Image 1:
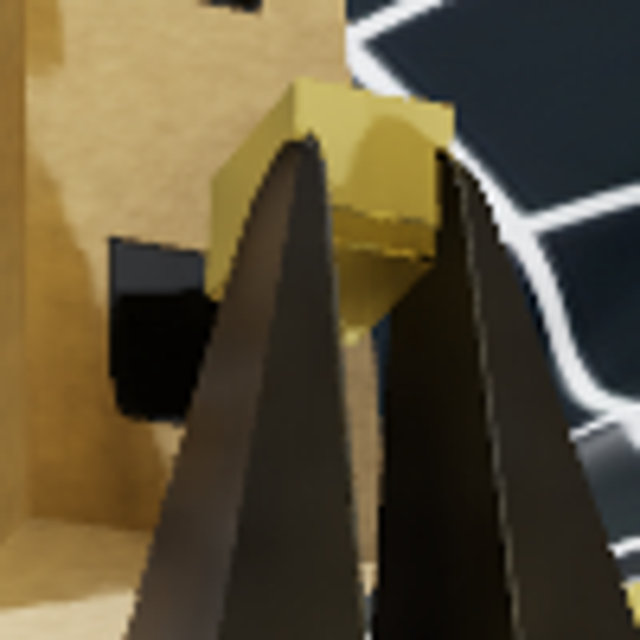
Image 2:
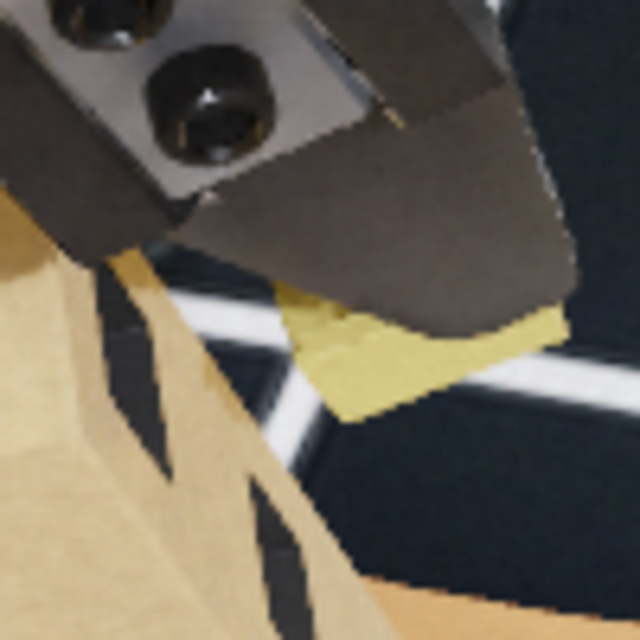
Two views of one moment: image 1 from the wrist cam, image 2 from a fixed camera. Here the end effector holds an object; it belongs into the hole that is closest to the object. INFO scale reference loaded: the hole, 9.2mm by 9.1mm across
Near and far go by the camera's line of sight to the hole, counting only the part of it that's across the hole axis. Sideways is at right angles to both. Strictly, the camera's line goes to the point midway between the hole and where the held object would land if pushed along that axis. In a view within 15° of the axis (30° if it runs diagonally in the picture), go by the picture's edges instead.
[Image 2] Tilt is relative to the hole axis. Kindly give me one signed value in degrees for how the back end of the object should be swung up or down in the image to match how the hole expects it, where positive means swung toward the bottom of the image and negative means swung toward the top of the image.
+7°
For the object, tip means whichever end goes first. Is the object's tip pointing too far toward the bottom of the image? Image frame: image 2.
Yes
